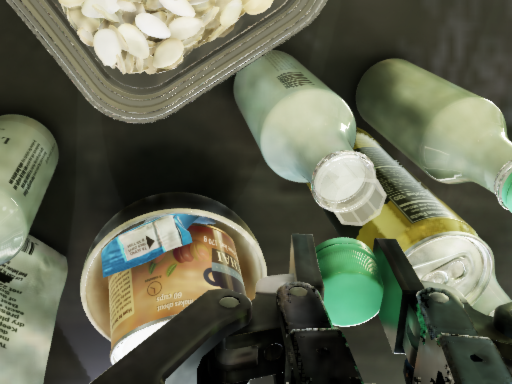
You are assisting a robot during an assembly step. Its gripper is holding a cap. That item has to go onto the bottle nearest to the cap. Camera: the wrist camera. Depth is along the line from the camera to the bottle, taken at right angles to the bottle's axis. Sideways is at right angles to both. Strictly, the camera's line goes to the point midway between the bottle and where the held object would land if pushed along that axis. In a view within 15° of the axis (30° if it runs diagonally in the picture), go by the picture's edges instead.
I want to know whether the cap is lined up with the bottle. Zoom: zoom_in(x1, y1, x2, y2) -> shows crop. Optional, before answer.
zoom_in(260, 140, 480, 360)
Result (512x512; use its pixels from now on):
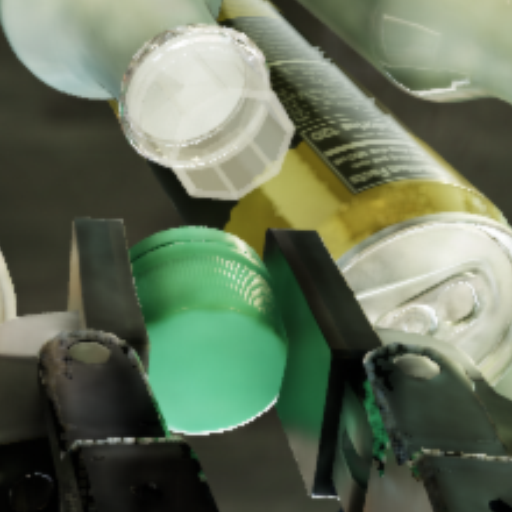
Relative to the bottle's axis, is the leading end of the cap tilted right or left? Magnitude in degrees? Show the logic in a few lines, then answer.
Leading end at (186, 291)
10 mm back along its center line: (195, 334)
If it were straight, that would be at (209, 332)
The difference has a component of 13.5 px left
At about 6.8 px/mm, that's 13.5 / 6.8 = 2.0 mm
Its tail end leans asin(2.0 / 10) = 12° that way, so its leading end points right
Answer: 12 degrees right
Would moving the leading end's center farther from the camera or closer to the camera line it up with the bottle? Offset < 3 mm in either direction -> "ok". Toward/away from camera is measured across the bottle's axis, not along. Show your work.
Leading end at (186, 291), bottle at (231, 145)
Gap along the axis ≈ 11.8 mm
Pushed straight on, it lands at (162, 249)
Its miss has a component of 50.2 px farther from the camera
Scale that way ≈ 4.97 px/mm
Offset = 50.2 / 4.97 = 10.1 mm
Answer: closer
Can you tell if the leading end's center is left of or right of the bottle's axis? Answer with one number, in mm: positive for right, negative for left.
-18.4
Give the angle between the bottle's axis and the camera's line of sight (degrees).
37
